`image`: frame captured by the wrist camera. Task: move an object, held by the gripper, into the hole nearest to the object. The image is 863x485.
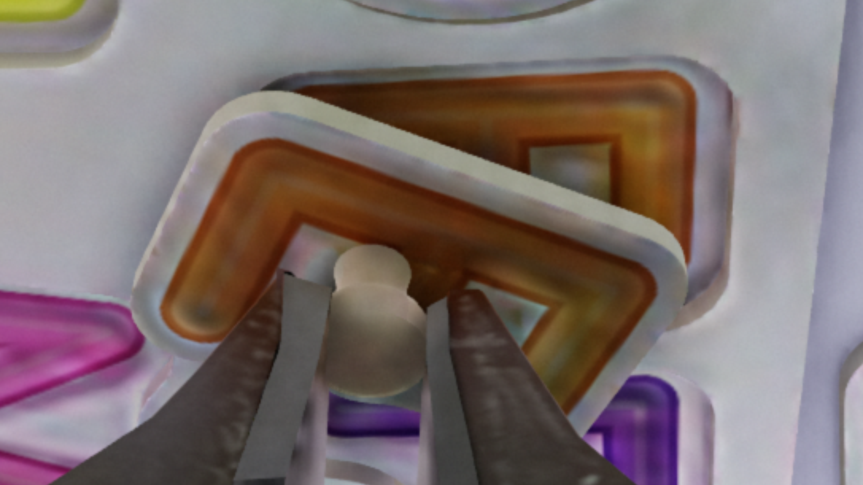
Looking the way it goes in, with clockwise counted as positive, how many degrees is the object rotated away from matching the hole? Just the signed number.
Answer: +28

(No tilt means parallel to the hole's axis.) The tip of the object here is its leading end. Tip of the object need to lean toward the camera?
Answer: No

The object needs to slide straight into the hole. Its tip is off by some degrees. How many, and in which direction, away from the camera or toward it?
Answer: 6 degrees, toward the camera.

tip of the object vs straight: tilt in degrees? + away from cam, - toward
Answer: -6°

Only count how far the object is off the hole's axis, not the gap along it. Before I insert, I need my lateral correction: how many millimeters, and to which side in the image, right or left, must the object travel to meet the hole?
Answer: 7.7 mm, right

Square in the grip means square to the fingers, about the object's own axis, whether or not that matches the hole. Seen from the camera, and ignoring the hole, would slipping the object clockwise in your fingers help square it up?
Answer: No

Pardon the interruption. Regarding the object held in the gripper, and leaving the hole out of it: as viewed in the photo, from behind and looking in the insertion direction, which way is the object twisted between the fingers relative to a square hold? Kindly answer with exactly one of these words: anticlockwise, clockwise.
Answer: clockwise

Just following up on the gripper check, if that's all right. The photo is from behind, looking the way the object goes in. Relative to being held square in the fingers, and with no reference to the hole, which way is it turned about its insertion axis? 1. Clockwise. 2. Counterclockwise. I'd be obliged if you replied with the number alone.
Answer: 1
